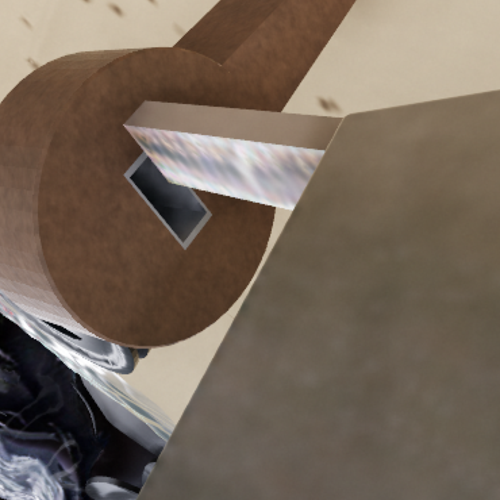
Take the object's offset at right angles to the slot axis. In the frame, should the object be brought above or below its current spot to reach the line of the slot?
Below

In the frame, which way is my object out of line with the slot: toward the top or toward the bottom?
top

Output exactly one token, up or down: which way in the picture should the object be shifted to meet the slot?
down

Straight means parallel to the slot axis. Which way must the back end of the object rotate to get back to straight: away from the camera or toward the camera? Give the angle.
Away from the camera, 3°

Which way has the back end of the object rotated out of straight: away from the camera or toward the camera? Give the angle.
Toward the camera, 3°

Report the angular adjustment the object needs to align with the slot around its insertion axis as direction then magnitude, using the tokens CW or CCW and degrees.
CW 2

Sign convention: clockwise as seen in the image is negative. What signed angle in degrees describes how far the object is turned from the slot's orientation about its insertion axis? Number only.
2

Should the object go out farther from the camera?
Yes

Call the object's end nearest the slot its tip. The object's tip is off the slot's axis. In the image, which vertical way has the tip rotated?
Up

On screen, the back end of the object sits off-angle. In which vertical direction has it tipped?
Down

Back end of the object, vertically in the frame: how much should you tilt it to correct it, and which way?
3°, up
